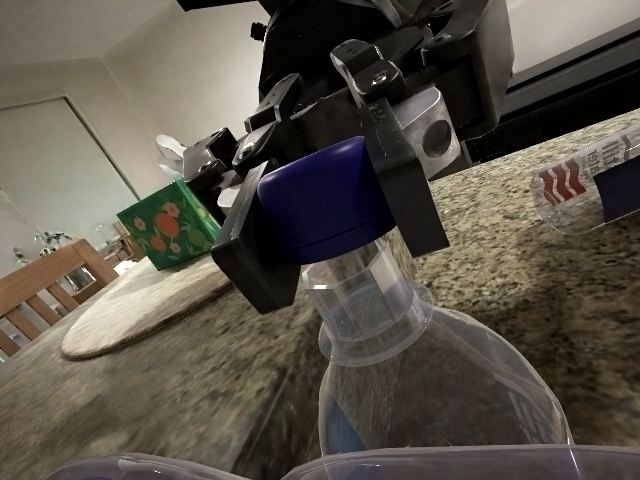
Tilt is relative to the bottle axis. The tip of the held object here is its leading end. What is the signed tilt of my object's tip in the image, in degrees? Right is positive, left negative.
-6°

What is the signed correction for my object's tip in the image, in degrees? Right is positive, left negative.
6°

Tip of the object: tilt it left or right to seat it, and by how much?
Right by 6°

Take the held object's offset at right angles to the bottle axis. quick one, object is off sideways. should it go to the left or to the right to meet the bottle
to the left

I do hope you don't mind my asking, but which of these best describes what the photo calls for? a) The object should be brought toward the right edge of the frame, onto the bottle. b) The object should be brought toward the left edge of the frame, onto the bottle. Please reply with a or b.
b

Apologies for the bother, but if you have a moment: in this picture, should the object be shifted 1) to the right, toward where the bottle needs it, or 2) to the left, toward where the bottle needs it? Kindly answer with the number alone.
2

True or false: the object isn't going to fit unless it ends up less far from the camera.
False

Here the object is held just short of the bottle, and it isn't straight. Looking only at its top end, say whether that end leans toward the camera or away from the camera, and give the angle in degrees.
Away from the camera, 8°
